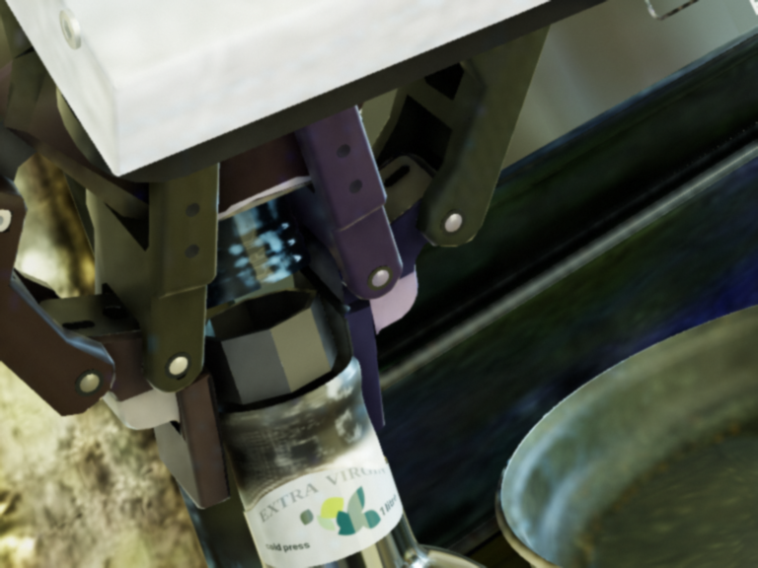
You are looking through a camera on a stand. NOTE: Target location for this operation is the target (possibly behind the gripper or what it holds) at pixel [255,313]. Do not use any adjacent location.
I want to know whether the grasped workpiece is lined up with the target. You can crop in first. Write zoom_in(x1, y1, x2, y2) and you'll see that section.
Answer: zoom_in(130, 230, 370, 470)
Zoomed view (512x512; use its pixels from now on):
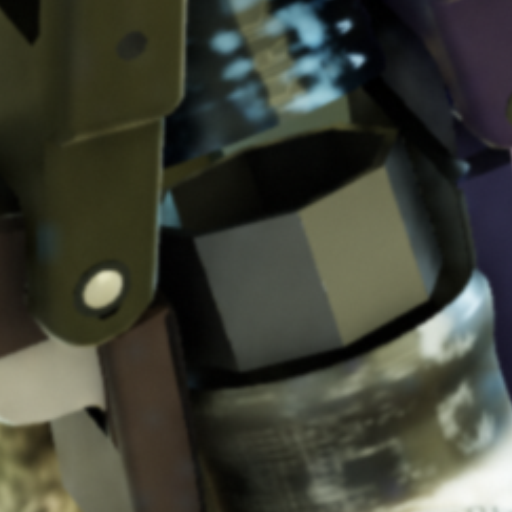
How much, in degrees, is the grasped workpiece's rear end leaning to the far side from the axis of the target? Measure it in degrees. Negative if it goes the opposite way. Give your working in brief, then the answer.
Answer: Bottom at (231, 126)
10 mm back along its center line: (192, 29)
If it were straight, that would be at (198, 30)
The difference has a component of 4.2 px to the far side
At about 2.54 px/mm, that's 4.2 / 2.54 = 1.7 mm
Its rear end leans asin(1.7 / 10) = 10° that way, so its bottom points to the near side
=> 10
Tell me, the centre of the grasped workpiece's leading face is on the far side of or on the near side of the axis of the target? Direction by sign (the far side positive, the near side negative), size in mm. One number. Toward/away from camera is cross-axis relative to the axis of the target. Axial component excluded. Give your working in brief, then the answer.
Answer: Bottom at (231, 126), target at (268, 178)
Gap along the axis ≈ 5.3 mm
Pushed straight on, it lands at (248, 176)
Its miss has a component of 8.5 px to the far side
Scale that way ≈ 2.9 px/mm
Offset = 8.5 / 2.9 = 2.9 mm
=> 2.9
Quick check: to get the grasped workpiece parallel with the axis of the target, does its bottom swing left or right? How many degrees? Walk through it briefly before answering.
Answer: Bottom at (231, 126)
10 mm back along its center line: (192, 29)
If it were straight, that would be at (198, 30)
The difference has a component of 4.7 px left
At about 10.48 px/mm, that's 4.7 / 10.48 = 0.4 mm
Its rear end leans asin(0.4 / 10) = 2° that way, so its bottom points right
=> left, 2°
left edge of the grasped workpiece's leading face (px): (73, 188)
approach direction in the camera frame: [0.30, 0.91, 0.29]
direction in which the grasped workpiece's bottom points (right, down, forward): [0.36, 0.93, 0.12]
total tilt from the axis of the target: 10°
